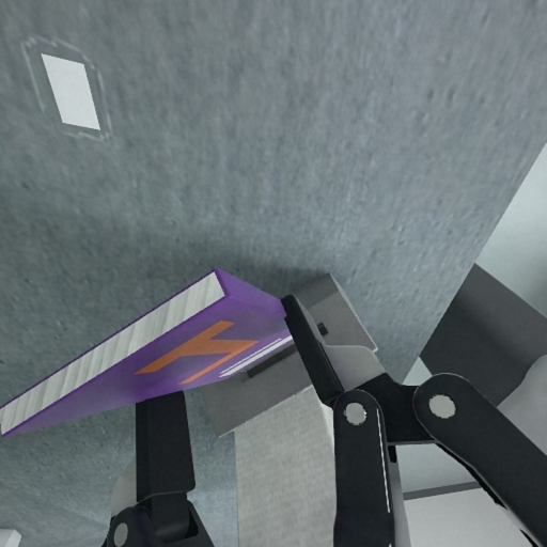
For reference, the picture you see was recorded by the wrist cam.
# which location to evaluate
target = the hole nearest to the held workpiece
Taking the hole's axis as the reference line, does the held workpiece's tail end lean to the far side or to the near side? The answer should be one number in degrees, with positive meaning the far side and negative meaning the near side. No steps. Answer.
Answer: -2
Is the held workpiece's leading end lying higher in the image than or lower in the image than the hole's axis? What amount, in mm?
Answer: Higher, 1.3 mm
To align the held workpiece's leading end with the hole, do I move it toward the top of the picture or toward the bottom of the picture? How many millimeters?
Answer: Down, 1.3 mm
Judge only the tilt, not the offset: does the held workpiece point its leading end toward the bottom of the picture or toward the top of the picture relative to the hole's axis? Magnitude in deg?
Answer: Up, 4°
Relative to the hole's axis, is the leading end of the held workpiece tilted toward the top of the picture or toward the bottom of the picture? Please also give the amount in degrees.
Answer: Up, 4°
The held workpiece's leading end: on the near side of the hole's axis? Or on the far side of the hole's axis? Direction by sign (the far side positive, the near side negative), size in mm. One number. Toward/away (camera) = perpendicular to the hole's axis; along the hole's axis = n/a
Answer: 3.7
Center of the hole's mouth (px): (281, 352)
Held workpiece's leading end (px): (268, 348)
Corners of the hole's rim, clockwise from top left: (237, 371), (322, 321), (328, 332), (242, 383)
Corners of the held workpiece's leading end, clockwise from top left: (222, 367), (311, 315), (318, 326), (226, 379)
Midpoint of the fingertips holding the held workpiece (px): (220, 337)
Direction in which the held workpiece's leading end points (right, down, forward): [0.29, 0.23, 0.93]
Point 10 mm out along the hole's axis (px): (276, 352)
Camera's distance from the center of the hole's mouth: 18.3 cm
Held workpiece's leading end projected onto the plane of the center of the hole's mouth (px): (276, 349)
